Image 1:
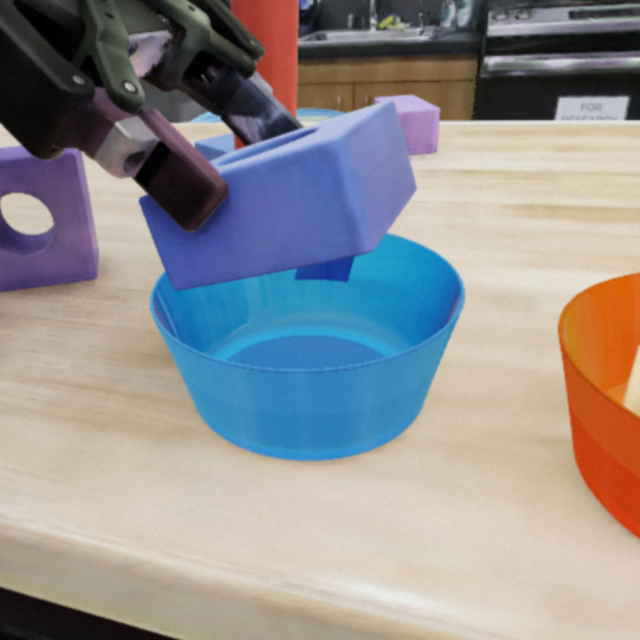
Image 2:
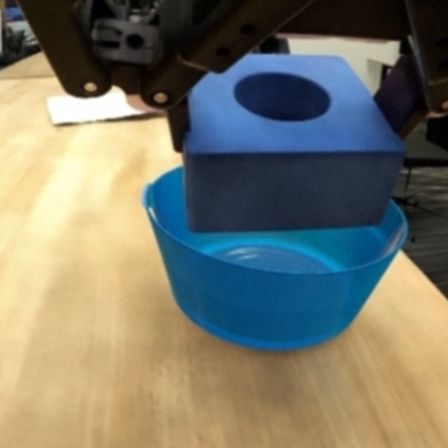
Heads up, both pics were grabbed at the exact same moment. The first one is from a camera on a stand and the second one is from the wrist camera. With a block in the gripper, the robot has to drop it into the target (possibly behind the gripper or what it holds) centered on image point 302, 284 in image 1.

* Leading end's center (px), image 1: (301, 240)
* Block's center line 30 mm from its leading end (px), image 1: (276, 165)
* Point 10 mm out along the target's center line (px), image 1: (301, 261)
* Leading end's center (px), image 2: (271, 168)
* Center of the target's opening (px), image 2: (278, 201)
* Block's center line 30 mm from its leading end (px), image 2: (279, 108)
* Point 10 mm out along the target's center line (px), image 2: (281, 180)
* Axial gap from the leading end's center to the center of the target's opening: 16.3 mm
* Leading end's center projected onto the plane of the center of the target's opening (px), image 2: (268, 202)
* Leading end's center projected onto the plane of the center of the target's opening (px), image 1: (302, 278)

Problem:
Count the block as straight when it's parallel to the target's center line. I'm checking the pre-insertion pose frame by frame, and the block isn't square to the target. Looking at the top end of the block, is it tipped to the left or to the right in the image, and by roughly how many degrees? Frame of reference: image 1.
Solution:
To the left, about 16°

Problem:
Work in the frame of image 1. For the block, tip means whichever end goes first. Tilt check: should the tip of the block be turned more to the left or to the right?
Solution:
left

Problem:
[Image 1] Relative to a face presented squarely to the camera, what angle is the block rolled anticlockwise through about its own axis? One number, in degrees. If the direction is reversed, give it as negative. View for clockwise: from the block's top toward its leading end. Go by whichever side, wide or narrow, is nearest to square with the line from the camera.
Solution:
-24

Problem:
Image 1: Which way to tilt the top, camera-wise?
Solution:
Toward the camera.

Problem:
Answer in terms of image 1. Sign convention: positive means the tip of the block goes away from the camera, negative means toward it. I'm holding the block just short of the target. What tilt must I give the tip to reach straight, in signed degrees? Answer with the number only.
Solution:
9

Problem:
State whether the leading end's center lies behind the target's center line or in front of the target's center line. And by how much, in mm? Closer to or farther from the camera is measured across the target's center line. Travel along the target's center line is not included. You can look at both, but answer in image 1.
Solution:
Behind, 5.5 mm

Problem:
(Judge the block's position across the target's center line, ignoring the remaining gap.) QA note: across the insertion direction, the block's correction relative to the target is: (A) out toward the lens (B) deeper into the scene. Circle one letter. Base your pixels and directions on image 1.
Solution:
A
